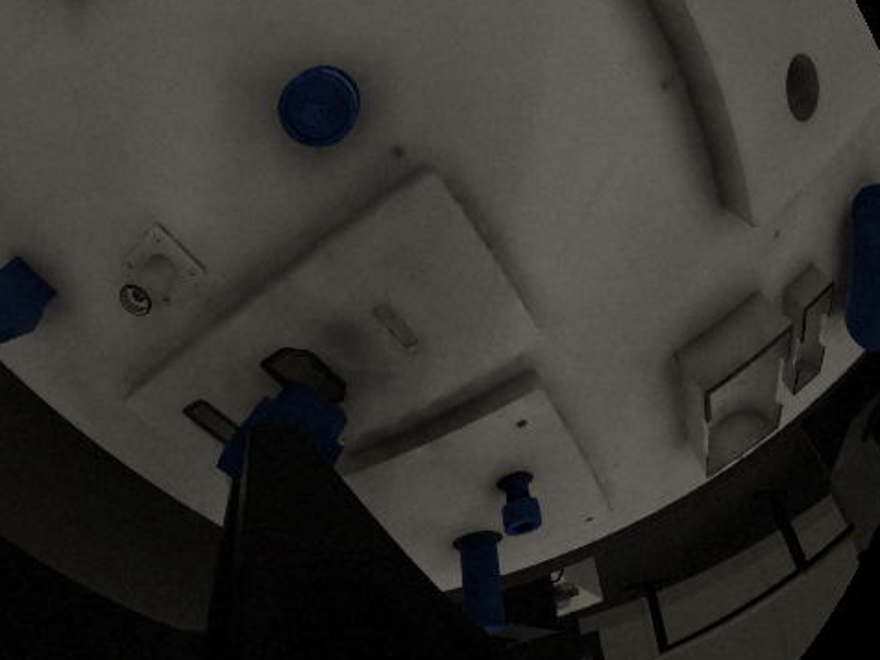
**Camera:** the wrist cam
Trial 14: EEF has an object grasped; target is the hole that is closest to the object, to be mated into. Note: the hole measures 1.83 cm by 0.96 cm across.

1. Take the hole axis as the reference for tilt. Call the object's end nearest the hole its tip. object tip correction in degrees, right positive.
-18

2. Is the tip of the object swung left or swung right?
It's swung right.

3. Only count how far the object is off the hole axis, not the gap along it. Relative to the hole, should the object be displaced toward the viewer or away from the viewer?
Toward the viewer

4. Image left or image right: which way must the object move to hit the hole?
Image left

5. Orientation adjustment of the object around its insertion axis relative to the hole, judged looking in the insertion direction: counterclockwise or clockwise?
clockwise

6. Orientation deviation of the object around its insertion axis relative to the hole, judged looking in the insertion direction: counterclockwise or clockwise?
counterclockwise
